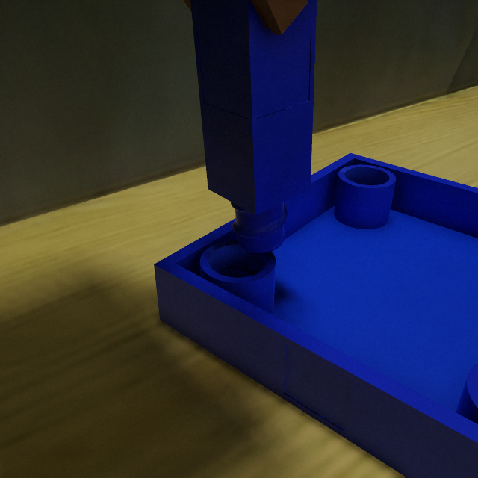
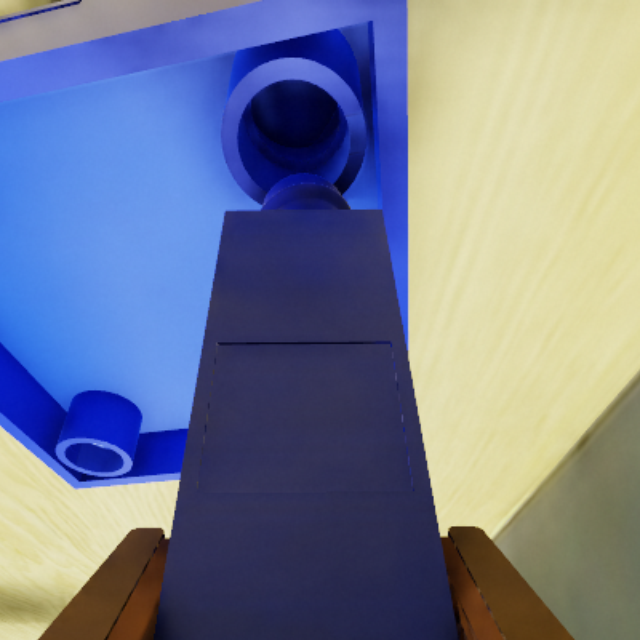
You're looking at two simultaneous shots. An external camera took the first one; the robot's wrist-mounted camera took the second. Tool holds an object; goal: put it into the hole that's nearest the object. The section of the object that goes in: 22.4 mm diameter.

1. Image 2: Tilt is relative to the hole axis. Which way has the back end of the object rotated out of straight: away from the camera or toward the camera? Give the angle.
Toward the camera, 3°
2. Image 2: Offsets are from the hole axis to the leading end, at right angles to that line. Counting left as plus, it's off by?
-3 mm
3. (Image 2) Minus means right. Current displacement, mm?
-3 mm
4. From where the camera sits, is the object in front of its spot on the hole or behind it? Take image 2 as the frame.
behind
